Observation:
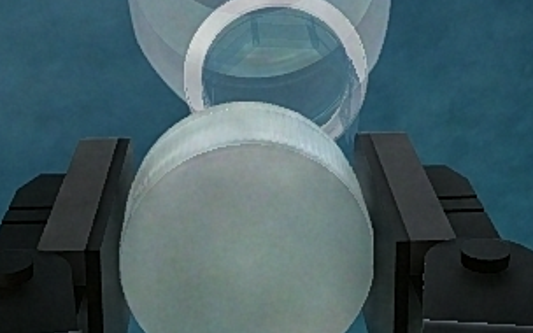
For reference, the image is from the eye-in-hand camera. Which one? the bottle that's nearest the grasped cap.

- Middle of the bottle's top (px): x=282, y=113
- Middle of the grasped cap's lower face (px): x=244, y=209
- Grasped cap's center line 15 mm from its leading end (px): x=247, y=258
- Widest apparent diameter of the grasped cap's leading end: 228 px
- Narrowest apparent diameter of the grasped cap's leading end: 210 px
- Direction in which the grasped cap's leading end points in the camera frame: [-0.09, -0.23, 0.97]
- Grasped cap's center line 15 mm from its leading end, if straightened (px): x=247, y=262
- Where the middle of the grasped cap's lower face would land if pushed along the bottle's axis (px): x=240, y=141
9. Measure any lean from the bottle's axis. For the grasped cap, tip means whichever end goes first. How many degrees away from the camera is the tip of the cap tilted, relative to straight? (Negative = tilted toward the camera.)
2°
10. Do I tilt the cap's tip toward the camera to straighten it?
Yes.
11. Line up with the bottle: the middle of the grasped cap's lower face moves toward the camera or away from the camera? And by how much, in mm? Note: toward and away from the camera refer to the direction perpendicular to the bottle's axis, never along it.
Toward, 3.9 mm
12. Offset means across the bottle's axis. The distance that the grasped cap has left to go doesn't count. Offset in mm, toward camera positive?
-3.9 mm
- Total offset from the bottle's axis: 7.8 mm
